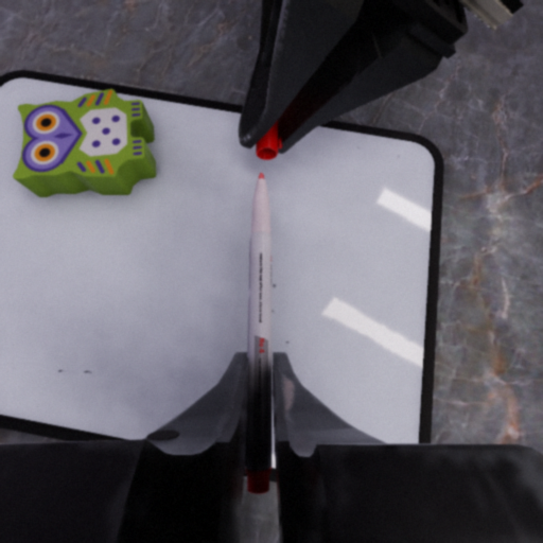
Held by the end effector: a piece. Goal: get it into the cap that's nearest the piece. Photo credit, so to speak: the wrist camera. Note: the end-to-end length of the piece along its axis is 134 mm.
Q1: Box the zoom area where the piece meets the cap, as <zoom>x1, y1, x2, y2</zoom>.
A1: <zoom>210, 130, 320, 240</zoom>
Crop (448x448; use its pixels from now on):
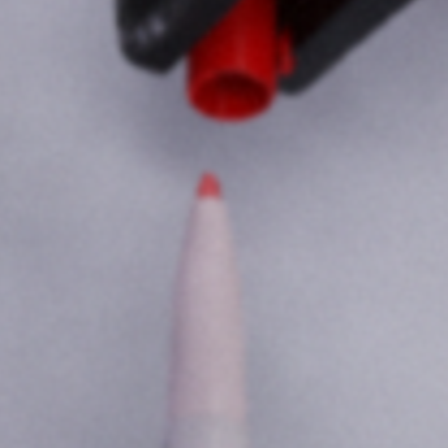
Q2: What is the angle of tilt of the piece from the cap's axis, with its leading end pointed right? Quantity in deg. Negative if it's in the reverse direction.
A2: 0
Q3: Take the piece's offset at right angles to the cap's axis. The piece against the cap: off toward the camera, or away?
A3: away
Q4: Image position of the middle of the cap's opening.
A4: x=231, y=96
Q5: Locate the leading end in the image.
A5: x=209, y=175
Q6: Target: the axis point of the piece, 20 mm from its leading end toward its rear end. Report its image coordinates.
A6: x=207, y=329
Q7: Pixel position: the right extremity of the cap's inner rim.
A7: x=268, y=96
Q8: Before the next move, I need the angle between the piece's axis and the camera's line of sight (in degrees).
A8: 57
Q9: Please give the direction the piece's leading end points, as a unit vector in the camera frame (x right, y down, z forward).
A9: [0.00, -0.96, 0.29]
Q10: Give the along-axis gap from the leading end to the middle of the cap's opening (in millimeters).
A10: 8
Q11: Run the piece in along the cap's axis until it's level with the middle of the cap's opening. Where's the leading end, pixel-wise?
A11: x=209, y=113
